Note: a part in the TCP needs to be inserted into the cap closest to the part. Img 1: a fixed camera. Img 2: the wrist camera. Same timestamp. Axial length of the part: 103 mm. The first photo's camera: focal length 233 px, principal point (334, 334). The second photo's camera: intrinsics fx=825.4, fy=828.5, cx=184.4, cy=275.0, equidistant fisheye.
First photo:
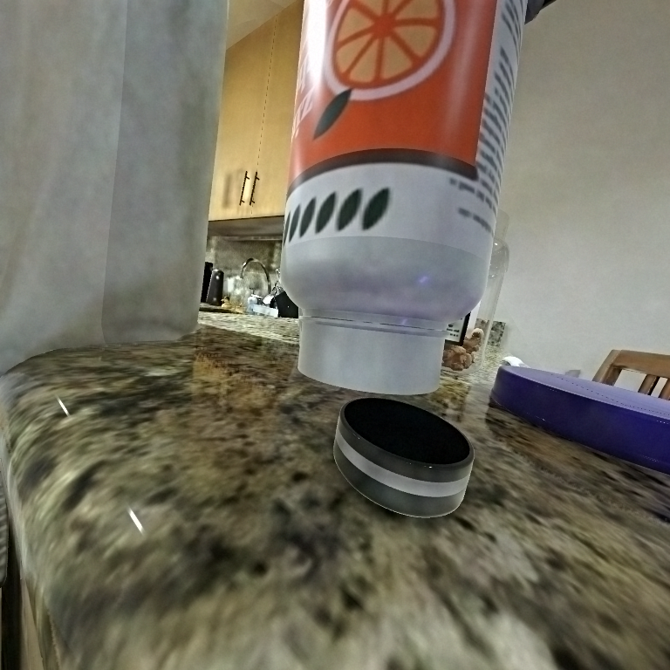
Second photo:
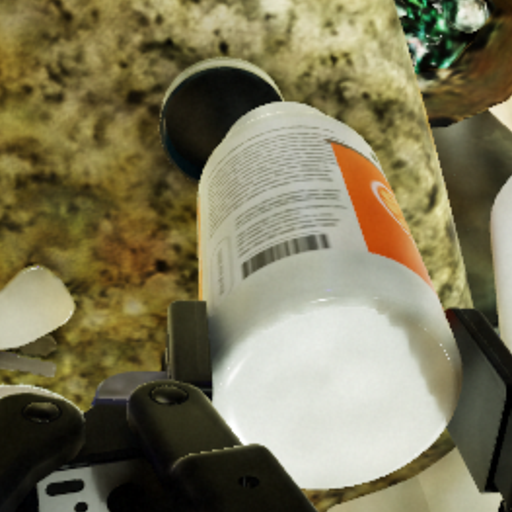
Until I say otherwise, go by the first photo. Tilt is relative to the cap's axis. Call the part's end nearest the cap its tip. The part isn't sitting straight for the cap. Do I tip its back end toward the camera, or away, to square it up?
Toward
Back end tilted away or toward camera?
away
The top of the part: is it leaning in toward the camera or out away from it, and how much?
Out away from the camera, 2 degrees
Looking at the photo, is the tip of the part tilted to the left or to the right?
To the right.
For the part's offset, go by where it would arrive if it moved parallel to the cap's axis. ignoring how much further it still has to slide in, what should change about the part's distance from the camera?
make it farther
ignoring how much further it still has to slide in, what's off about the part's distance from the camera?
it's too close
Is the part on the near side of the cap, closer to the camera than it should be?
Yes
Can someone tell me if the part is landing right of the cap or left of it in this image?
It's landing left of it.
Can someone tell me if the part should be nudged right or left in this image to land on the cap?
It should be nudged right.
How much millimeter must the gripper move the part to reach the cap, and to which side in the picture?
13.1 mm to the right
